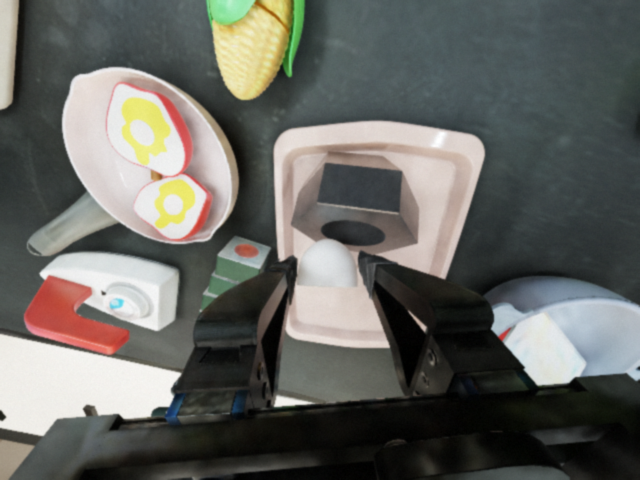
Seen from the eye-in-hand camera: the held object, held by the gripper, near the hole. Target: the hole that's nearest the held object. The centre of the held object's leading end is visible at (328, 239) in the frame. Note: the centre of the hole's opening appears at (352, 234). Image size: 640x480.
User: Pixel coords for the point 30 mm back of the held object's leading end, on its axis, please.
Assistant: (326, 285)
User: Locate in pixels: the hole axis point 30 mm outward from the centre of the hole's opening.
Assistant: (345, 281)
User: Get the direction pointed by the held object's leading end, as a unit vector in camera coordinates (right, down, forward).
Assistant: [0.03, -0.98, 0.18]
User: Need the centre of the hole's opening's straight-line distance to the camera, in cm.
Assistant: 14.6 cm
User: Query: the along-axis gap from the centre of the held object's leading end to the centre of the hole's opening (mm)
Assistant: 4.1 mm
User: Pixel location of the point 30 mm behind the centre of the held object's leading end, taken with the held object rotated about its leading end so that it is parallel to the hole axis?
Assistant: (320, 284)
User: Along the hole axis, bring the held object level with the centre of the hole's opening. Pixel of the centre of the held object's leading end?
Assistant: (329, 233)
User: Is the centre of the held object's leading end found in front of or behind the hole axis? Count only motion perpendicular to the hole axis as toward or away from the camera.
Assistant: Behind
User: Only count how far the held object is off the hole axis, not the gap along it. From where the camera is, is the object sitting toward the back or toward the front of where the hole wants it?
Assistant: back
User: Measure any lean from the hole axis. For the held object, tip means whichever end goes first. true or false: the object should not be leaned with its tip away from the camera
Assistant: false
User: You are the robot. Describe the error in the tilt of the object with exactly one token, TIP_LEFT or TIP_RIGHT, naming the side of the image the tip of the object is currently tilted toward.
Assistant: TIP_LEFT
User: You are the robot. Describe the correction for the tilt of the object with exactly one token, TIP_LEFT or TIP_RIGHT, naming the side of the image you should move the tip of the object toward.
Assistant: TIP_RIGHT
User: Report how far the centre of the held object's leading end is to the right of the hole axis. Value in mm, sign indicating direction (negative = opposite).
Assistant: -14.7
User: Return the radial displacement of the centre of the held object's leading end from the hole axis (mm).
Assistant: 15.2 mm
